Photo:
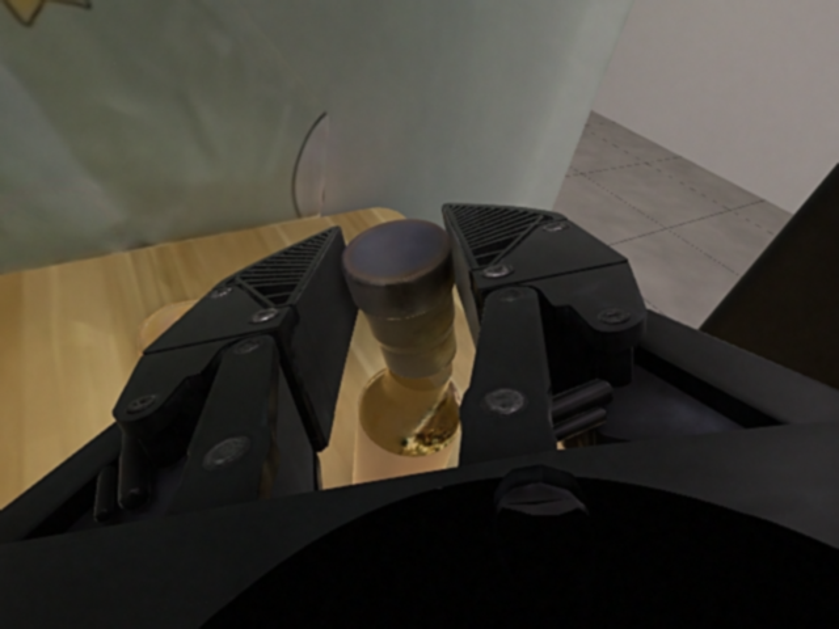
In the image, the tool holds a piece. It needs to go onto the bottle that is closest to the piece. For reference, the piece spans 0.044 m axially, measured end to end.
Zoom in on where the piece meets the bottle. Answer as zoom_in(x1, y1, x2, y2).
zoom_in(330, 210, 560, 440)
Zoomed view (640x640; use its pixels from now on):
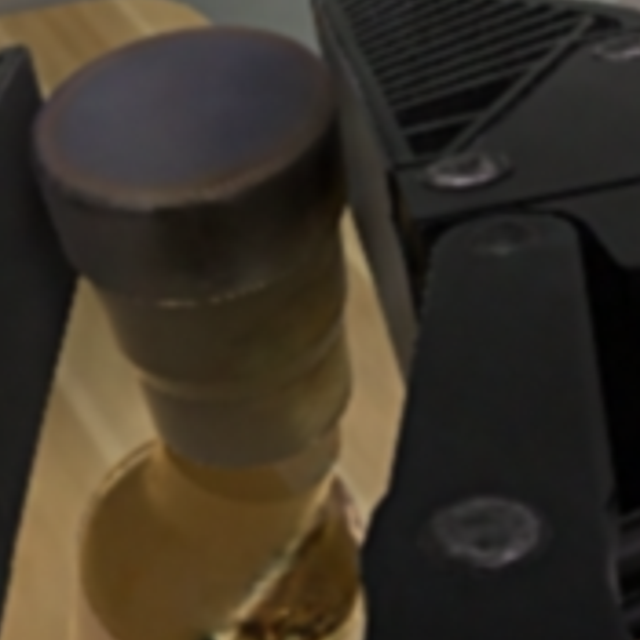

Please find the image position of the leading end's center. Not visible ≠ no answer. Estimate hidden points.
(250, 390)

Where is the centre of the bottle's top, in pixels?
(250, 428)

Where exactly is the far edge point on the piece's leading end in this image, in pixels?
(265, 317)

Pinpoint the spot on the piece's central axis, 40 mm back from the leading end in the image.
(184, 141)

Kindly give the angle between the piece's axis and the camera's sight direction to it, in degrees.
43 degrees

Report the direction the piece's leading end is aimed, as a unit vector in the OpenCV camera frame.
[0.18, 0.72, 0.67]

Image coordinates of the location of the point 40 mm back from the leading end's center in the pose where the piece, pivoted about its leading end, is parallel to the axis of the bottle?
(302, 143)

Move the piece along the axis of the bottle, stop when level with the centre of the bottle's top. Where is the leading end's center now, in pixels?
(239, 439)

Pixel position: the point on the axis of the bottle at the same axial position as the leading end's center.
(261, 378)

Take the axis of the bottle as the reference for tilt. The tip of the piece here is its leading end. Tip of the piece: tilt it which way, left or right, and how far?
18° to the left

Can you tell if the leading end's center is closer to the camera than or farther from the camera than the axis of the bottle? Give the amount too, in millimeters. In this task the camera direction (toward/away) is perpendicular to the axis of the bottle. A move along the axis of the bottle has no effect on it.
closer, 2.3 mm

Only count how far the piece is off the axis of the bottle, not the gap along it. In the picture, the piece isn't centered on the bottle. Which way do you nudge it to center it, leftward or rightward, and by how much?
Rightward, 1.2 mm

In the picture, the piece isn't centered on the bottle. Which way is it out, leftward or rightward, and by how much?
Leftward, 1.2 mm
